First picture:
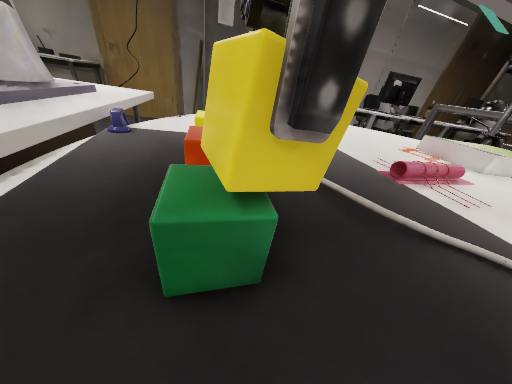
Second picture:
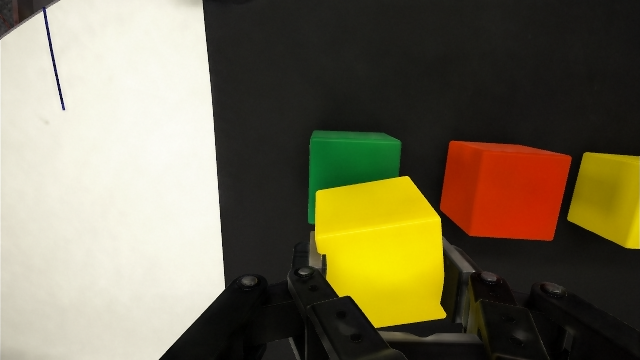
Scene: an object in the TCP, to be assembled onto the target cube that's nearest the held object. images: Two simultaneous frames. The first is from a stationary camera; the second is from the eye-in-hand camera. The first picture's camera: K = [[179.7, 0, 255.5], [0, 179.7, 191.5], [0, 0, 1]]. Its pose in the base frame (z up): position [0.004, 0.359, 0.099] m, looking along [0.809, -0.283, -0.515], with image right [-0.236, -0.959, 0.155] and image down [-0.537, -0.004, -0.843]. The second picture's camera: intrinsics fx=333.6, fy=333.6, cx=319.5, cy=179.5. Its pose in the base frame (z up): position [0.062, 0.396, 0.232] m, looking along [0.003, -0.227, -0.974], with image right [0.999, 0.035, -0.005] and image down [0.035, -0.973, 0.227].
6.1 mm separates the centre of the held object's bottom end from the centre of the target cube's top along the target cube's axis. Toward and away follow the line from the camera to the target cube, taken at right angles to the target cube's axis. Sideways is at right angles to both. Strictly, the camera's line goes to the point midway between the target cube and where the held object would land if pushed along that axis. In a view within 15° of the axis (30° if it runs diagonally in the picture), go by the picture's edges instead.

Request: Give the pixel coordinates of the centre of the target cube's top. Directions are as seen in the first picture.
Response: (216, 185)

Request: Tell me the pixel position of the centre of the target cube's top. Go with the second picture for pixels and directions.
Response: (353, 184)

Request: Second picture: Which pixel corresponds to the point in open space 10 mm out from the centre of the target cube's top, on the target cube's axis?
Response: (355, 188)

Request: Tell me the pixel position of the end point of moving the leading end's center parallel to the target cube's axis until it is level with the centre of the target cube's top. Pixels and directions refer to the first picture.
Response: (253, 178)

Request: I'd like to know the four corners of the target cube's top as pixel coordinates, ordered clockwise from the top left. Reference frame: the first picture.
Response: (169, 162), (253, 166), (280, 216), (146, 221)

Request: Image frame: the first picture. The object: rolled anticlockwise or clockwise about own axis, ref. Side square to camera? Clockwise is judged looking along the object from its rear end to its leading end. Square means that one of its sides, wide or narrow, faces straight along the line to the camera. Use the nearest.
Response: anticlockwise

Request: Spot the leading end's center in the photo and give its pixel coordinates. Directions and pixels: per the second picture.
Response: (367, 223)

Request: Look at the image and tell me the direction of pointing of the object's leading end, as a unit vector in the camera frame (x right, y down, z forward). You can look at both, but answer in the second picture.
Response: [-0.01, -0.34, 0.94]

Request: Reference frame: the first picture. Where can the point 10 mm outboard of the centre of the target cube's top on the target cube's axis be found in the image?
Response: (217, 166)

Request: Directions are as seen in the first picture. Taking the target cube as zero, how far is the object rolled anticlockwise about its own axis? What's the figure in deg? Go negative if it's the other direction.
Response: 12

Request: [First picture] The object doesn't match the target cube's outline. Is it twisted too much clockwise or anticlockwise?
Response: anticlockwise

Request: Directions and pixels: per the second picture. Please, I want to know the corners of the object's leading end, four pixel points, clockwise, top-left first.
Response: (315, 189), (408, 174), (416, 255), (330, 268)

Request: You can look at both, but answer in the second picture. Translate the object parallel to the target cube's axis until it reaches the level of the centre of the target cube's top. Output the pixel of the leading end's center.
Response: (366, 220)

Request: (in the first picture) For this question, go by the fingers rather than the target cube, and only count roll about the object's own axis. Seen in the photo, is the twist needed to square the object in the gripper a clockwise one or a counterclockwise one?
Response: It's a clockwise twist.

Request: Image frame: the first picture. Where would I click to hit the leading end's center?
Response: (255, 168)

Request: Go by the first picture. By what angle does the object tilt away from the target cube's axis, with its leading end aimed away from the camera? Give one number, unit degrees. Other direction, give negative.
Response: -2

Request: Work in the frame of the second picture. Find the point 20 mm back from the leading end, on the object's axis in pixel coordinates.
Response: (373, 242)

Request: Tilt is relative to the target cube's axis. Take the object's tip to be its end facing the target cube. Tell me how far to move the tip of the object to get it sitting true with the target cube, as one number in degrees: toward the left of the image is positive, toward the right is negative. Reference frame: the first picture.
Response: -6°

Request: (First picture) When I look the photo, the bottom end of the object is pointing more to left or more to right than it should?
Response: left

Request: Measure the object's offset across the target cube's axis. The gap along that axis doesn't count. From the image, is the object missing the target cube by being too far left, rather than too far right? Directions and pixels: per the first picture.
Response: No

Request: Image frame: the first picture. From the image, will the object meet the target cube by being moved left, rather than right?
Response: Yes

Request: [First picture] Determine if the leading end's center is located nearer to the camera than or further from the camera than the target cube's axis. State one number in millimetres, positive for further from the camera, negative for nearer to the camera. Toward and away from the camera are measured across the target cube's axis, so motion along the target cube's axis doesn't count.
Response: 12.3

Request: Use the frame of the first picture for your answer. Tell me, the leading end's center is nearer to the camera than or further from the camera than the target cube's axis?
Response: further
